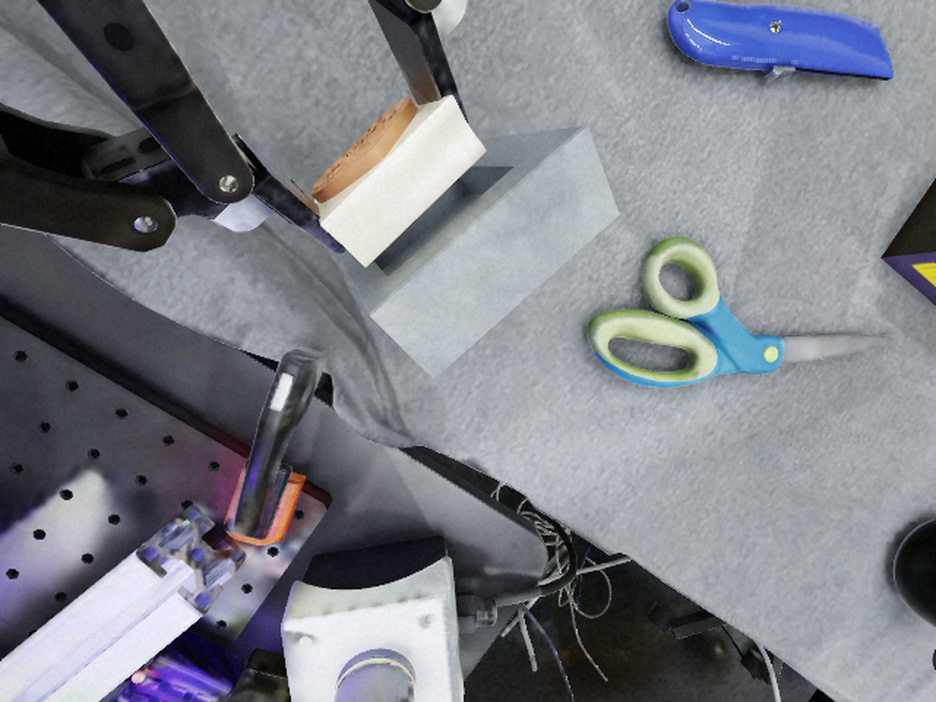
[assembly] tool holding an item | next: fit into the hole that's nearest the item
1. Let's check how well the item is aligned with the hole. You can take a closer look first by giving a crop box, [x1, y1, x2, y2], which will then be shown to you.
[300, 50, 590, 340]
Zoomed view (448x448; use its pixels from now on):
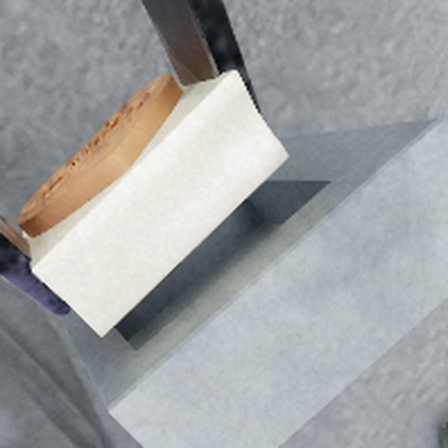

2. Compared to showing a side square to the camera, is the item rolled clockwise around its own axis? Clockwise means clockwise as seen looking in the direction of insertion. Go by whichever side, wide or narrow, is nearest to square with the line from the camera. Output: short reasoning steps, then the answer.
Across its leading end, its midline runs from (86, 308) to (245, 153)
Square to the camera, that would run from (85, 305) to (248, 154)
So it's rolled about 5° counterclockwise
Final answer: No

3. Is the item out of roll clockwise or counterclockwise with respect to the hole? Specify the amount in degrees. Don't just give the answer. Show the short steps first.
Across its leading end, its midline runs from (86, 308) to (245, 153)
Matched to the hole, that would run from (87, 309) to (243, 153)
So it's rolled about 3° clockwise
Final answer: 3° clockwise

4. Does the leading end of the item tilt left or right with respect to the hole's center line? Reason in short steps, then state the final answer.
Leading end at (165, 231)
20 mm back along its center line: (101, 155)
If it were straight, that would be at (106, 151)
The difference has a component of 6.0 px left
At about 4.73 px/mm, that's 6.0 / 4.73 = 1.3 mm
Its tail end leans asin(1.3 / 20) = 4° that way, so its leading end points right
Final answer: Right

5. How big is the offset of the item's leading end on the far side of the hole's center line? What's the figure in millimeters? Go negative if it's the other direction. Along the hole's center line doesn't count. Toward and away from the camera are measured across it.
+2.6

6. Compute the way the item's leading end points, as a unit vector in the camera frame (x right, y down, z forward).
[0.58, 0.57, 0.59]

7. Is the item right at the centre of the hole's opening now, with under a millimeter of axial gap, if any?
No

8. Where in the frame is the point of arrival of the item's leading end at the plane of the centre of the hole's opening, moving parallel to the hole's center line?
(183, 257)

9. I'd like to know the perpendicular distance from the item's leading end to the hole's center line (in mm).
3.9
